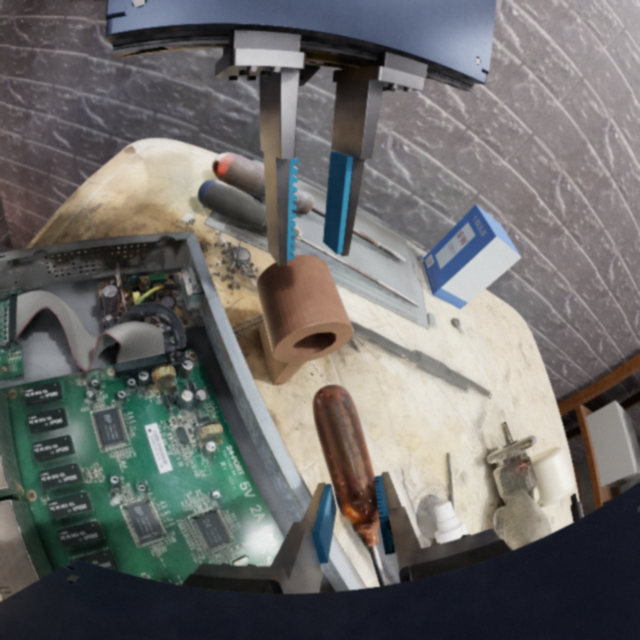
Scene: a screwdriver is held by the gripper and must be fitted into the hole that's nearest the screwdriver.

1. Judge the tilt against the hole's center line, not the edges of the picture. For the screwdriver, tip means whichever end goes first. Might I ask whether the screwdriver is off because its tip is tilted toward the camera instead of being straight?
No
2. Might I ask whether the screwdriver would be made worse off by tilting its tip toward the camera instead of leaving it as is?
No
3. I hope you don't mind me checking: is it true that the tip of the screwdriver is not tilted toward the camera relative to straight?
Yes
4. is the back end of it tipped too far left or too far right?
left
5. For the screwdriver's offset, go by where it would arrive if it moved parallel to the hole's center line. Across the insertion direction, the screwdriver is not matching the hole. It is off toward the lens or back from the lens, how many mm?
Back from the lens, 5 mm.
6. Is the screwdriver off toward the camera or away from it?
away
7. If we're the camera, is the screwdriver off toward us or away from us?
away from us
